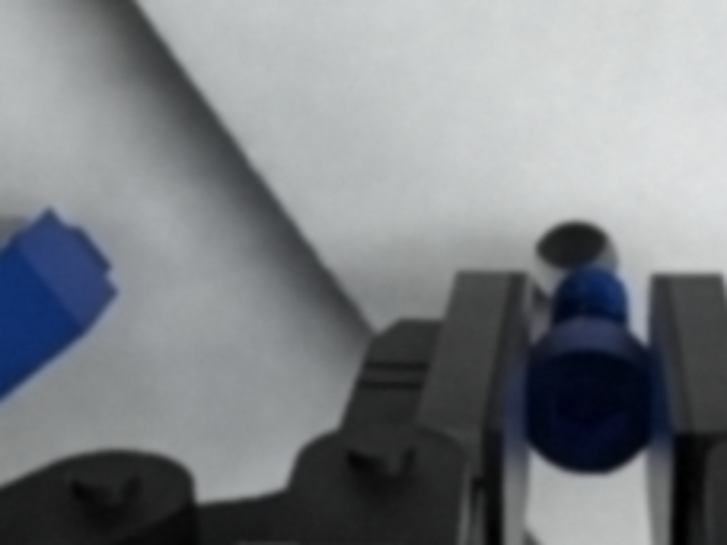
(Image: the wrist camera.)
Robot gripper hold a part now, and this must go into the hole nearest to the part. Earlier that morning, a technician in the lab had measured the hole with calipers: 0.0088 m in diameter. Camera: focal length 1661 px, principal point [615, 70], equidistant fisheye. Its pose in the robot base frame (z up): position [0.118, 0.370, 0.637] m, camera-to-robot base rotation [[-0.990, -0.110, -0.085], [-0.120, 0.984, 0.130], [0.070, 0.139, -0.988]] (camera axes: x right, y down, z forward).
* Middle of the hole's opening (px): [574, 262]
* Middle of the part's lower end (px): [590, 303]
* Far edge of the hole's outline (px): [582, 302]
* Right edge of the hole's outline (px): [616, 254]
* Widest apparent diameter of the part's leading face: 78 px
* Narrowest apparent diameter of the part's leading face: 72 px
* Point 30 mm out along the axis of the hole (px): [590, 347]
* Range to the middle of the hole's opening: 17.8 cm
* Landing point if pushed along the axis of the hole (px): [588, 294]
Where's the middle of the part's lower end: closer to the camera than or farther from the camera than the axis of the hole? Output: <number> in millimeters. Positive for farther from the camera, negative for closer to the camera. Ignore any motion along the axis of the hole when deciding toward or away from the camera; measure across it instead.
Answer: +3.8
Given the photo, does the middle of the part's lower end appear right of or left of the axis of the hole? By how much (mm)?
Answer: Right, 0.8 mm
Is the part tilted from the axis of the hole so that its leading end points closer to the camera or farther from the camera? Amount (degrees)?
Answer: Closer, 4°
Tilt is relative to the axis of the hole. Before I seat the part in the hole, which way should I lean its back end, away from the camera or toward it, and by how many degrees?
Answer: Toward the camera, by 4 degrees.
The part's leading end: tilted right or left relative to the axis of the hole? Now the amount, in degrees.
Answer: Right, 4°
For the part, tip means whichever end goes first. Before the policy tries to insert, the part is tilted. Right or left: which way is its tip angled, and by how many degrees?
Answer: Right, 4 degrees
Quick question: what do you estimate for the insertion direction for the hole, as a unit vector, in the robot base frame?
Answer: [0.00, 0.00, -1.00]
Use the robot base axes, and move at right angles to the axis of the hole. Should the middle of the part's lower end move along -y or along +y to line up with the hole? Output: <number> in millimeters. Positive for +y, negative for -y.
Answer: -3.4
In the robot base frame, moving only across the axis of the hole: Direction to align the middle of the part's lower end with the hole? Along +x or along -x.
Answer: +x
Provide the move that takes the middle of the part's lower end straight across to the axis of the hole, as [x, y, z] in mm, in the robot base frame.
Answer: [1.9, -3.4, 0.0]
